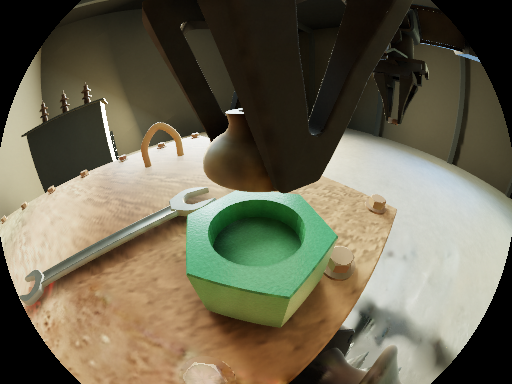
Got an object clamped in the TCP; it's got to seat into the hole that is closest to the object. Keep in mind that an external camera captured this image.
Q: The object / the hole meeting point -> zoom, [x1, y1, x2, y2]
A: [150, 120, 340, 310]
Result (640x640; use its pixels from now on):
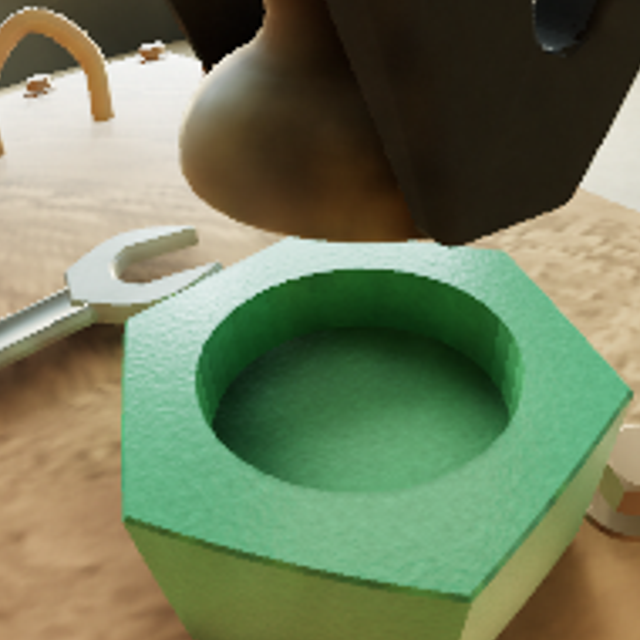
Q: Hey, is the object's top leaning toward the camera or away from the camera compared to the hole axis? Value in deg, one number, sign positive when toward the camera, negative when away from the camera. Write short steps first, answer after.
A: If it were straight, the object would be seen about 68° from end-on
It's seen about 67° from end-on
Its top leans 68 - 67 = 1° toward the camera, so its leading end points away from the camera
Answer: 1
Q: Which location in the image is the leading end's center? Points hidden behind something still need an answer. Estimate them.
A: (378, 151)
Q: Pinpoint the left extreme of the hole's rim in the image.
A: (198, 358)
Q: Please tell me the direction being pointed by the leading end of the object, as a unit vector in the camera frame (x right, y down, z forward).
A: [0.04, 0.85, 0.53]
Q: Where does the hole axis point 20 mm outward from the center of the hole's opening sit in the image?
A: (355, 229)
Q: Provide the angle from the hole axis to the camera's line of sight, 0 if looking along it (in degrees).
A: 48 degrees
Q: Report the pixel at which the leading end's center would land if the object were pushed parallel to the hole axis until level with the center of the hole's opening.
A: (379, 355)
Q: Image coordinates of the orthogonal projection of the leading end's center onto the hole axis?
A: (352, 153)
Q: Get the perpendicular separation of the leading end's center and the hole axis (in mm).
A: 2.9 mm
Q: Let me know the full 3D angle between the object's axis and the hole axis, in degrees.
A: 2 degrees
